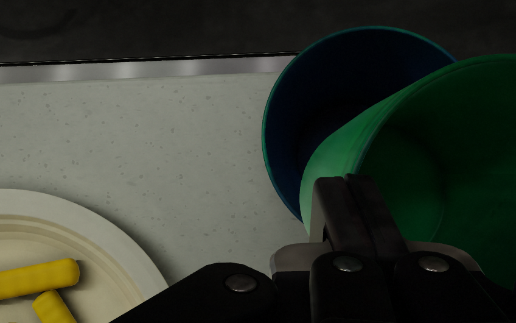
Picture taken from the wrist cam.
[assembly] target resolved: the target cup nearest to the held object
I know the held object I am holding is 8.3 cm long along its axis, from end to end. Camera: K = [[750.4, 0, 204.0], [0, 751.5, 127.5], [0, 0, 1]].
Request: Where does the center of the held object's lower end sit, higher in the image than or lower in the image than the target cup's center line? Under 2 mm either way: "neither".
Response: Lower
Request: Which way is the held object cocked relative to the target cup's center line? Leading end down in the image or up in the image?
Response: Up
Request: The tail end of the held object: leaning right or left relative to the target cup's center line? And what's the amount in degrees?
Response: Right, 13°
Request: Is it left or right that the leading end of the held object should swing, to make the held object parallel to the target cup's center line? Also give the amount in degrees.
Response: Right, 13°
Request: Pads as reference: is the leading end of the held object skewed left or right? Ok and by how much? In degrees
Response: Left, 9°
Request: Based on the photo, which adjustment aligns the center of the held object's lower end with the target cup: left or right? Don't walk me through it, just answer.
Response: Right
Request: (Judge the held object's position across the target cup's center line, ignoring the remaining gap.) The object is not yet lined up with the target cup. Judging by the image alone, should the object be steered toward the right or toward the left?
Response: Toward the right
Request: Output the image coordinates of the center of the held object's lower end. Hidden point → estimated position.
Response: (373, 197)
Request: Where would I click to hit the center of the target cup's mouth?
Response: (374, 135)
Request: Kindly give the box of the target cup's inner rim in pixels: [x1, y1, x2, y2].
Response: [265, 28, 487, 246]
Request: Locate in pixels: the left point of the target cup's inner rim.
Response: (265, 136)
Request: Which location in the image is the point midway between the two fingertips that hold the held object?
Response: (341, 216)
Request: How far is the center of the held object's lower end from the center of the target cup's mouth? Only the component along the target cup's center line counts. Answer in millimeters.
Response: Can't tell exactly when looking along the axis: probably 3 to 31 mm. A side view would help.
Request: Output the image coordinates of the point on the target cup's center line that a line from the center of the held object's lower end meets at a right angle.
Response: (378, 133)
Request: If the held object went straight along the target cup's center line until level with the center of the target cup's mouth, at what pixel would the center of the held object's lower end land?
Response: (370, 197)
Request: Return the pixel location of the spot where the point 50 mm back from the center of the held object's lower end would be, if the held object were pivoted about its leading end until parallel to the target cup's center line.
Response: (400, 191)
